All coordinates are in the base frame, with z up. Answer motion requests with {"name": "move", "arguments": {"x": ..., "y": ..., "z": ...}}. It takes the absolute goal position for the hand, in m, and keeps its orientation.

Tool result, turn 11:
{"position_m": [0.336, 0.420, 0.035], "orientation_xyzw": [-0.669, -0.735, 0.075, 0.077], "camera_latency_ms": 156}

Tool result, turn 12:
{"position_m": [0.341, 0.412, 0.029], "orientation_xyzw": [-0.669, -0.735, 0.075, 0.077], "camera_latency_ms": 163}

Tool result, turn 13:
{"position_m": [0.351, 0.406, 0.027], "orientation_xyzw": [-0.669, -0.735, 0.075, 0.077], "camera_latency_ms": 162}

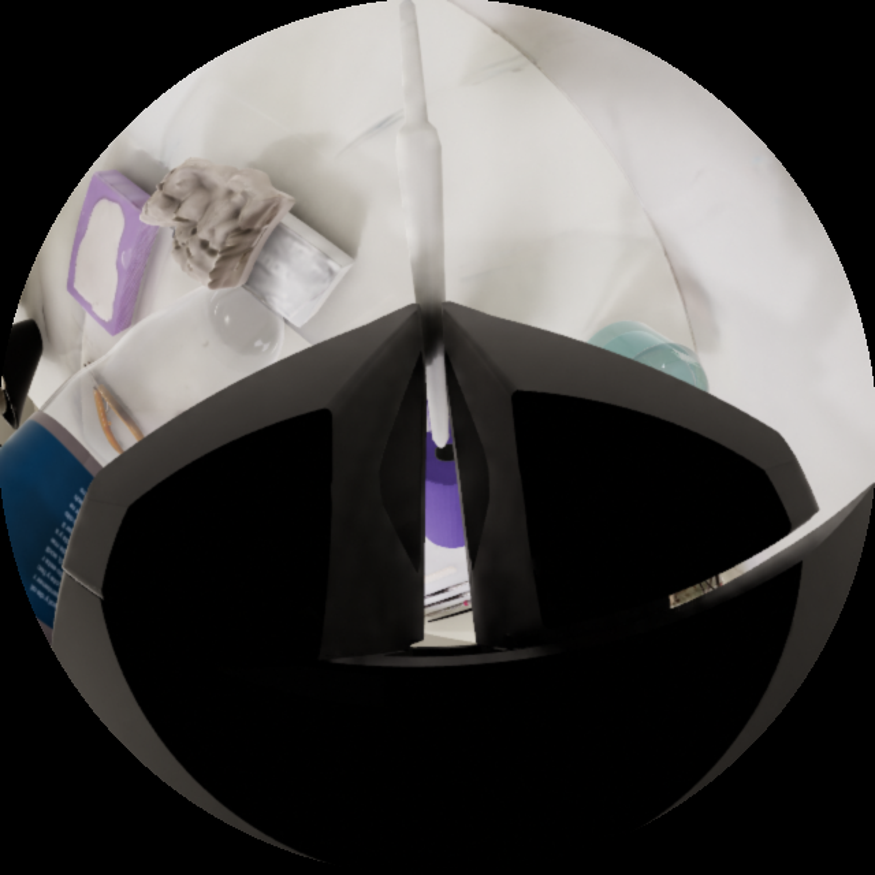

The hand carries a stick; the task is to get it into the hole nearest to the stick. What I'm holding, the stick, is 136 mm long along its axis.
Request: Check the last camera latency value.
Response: 162 ms
